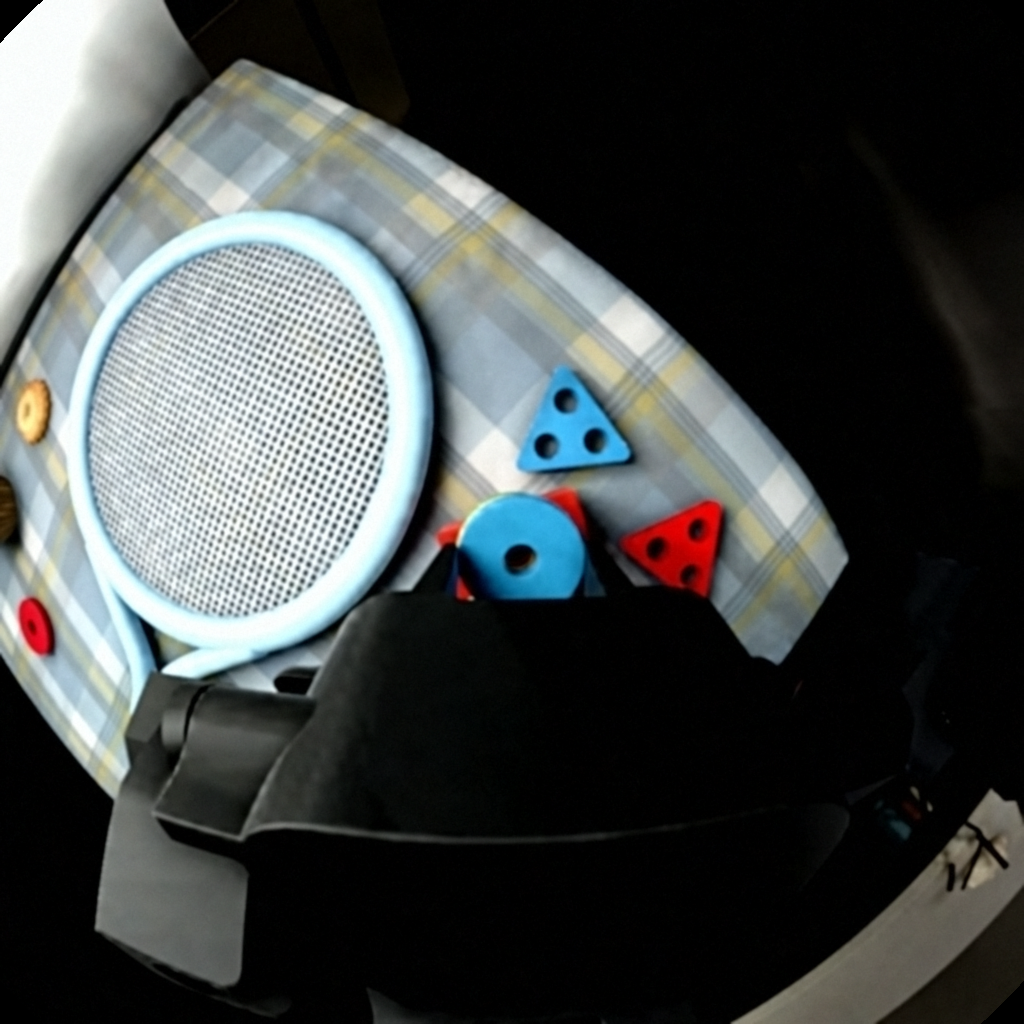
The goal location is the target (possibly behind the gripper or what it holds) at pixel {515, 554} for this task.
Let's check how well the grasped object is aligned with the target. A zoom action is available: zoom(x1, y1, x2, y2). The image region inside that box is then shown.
zoom(430, 440, 650, 660)
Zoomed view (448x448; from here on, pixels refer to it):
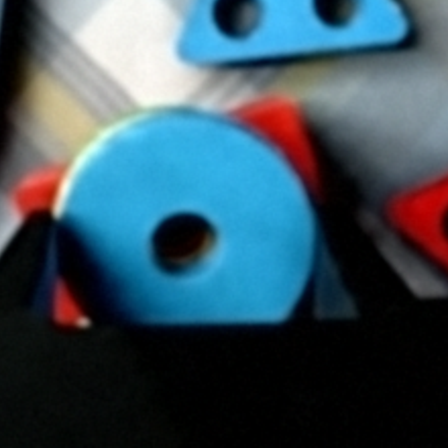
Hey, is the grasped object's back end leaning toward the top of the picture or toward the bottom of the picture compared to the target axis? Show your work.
Leading end at (184, 231)
10 mm back along its center line: (186, 251)
If it were straight, that would be at (186, 242)
The difference has a component of 9.5 px toward the bottom of the picture
At about 5.93 px/mm, that's 9.5 / 5.93 = 1.6 mm
Its back end leans asin(1.6 / 10) = 9° that way, so its leading end points toward the top of the picture
Final answer: down
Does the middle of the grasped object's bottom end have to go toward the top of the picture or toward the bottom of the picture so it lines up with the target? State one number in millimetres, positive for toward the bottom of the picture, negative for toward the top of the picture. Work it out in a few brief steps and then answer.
Leading end at (184, 231), target at (174, 233)
Gap along the axis ≈ 5.5 mm
Pushed straight on, it lands at (183, 225)
Its miss has a component of 8.3 px toward the top of the picture
Scale that way ≈ 5.44 px/mm
Offset = 8.3 / 5.44 = 1.5 mm
Final answer: 1.5
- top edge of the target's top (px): (174, 111)
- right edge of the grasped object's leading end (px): (309, 230)
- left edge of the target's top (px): (52, 233)
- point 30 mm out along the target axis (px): (177, 271)
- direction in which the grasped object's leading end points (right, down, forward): [-0.01, -0.26, 0.97]
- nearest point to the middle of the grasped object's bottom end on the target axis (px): (174, 239)
